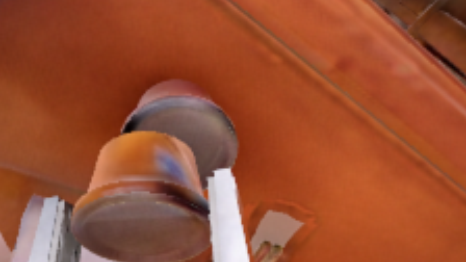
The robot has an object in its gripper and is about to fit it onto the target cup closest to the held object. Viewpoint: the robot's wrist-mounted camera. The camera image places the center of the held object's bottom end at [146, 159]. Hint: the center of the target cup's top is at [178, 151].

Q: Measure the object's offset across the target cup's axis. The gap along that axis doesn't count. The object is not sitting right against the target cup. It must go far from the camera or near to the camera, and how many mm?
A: Far from the camera, by 6.2 mm.
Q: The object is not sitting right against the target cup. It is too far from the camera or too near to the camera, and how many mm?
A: Too near to the camera, by 6.2 mm.
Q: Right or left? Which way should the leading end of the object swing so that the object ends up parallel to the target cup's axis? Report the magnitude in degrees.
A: left, 1°
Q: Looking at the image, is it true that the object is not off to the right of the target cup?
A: Yes
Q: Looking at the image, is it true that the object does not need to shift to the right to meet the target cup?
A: No
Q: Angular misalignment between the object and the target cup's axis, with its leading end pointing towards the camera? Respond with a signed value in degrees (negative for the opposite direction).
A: 17
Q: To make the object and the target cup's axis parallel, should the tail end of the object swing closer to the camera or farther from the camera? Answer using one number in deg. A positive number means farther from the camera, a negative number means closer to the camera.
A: -17
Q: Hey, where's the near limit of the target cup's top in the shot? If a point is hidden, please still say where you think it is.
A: [178, 99]
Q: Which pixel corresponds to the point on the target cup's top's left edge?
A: [118, 152]
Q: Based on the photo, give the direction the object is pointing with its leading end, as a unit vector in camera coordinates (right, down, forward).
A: [0.03, -0.72, 0.69]
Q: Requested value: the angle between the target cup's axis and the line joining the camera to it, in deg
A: 36°
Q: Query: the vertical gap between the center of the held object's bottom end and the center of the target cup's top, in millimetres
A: 12.2 mm
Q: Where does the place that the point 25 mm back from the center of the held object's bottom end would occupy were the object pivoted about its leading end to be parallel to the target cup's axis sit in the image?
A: [145, 215]
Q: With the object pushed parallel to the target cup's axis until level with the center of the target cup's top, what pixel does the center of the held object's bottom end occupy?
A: [147, 137]
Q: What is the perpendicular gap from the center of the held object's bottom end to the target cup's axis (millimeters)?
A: 12.1 mm
